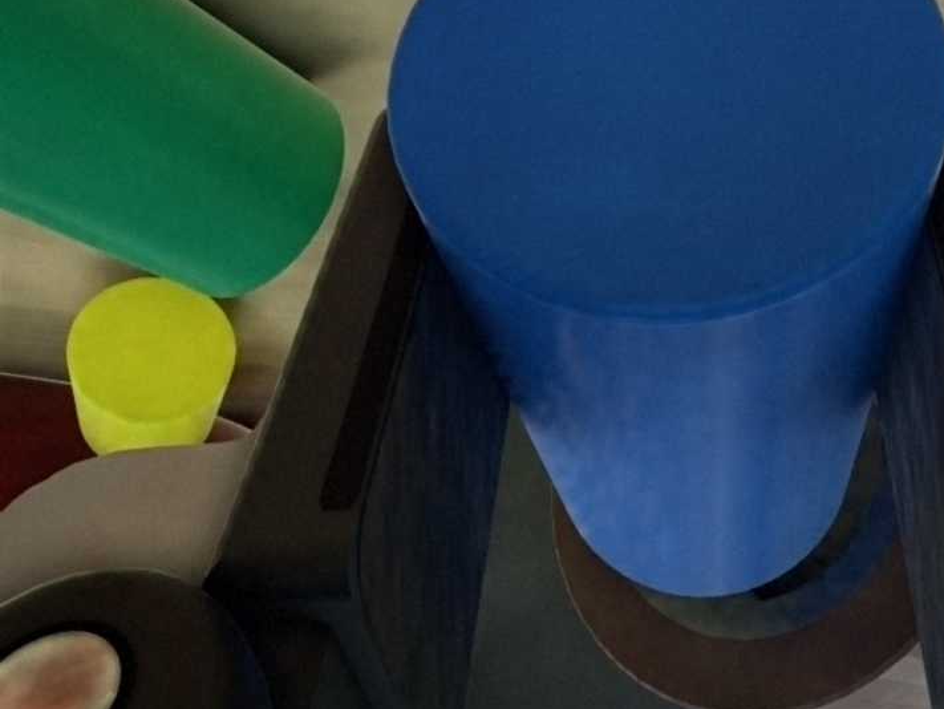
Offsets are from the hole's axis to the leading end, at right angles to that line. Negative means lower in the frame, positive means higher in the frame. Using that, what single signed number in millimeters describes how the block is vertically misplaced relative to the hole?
-2 mm

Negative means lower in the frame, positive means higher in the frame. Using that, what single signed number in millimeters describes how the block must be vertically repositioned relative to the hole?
+2 mm

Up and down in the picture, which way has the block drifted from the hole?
Down

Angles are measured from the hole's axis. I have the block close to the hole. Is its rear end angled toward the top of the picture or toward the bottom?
Top

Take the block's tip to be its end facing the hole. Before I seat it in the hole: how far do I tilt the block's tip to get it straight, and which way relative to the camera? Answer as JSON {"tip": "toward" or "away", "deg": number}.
{"tip": "toward", "deg": 23}

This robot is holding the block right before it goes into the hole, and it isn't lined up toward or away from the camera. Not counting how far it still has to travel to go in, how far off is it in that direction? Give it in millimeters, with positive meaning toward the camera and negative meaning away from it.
+2 mm
